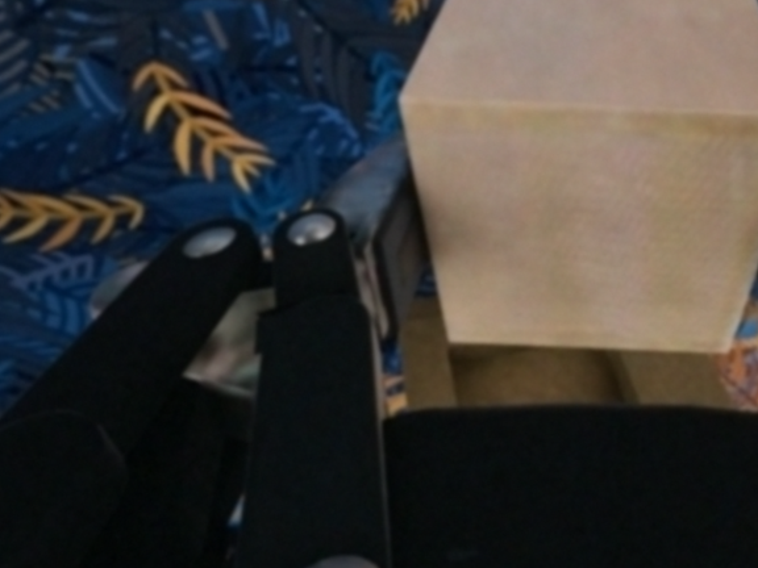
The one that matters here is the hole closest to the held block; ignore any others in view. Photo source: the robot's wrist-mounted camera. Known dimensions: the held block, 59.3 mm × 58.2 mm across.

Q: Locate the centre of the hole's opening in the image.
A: [551, 406]
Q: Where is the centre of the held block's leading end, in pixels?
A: [591, 248]
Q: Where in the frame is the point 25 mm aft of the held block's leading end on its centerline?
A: [596, 170]
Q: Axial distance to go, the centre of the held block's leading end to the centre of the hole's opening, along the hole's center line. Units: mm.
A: 81.8 mm
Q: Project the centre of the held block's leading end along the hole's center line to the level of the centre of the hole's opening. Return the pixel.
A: [553, 404]
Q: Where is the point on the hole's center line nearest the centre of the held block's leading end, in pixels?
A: [589, 250]
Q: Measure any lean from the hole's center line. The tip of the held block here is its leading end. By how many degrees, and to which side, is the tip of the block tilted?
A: 7° to the right
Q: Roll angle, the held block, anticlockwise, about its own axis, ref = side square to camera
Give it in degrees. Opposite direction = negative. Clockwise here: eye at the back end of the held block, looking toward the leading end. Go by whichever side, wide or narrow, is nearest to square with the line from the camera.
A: 1
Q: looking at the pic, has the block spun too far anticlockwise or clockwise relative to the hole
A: clockwise
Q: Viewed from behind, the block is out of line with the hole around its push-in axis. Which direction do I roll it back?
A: Counterclockwise
